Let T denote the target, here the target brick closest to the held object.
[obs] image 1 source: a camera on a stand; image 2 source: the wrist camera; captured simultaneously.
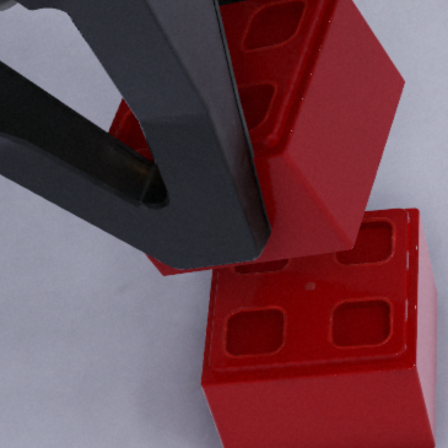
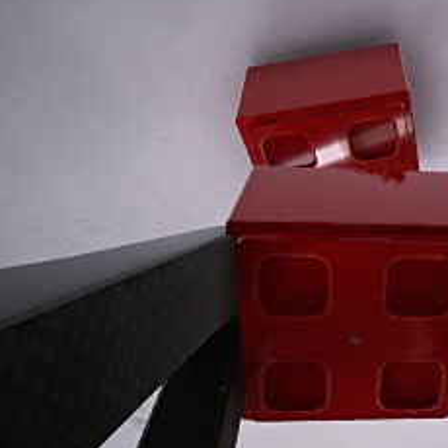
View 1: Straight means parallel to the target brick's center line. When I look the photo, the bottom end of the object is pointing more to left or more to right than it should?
right
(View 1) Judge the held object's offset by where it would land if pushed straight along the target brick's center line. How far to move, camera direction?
1.7 mm toward the camera.
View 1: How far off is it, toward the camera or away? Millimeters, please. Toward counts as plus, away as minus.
-1.7 mm
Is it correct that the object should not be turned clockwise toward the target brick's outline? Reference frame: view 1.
Yes
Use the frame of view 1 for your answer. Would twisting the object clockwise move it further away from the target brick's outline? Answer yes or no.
Yes
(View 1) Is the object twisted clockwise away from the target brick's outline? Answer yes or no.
Yes
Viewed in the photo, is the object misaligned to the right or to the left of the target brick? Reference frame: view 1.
Right
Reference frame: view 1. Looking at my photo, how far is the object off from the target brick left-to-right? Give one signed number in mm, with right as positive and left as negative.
+0.7 mm
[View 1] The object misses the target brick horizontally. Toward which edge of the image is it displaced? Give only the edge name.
right
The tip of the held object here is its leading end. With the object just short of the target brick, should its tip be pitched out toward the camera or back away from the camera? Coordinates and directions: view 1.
Back away from the camera
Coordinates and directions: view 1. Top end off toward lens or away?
away
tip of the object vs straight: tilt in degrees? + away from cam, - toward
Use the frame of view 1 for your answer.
-6°
